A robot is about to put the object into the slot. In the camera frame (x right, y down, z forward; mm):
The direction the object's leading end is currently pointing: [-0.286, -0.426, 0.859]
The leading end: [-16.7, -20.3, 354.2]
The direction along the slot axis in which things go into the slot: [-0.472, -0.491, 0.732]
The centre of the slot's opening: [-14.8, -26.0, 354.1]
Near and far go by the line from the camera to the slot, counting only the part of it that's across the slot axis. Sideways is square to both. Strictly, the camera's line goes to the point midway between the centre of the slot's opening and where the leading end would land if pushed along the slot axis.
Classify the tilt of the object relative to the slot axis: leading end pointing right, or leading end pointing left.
Right
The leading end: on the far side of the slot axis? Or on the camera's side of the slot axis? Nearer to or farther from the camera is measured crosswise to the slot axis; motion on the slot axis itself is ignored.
Far side
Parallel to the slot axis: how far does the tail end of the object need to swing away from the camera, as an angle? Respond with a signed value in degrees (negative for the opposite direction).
13
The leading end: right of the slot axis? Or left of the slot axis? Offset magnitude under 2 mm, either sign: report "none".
Left
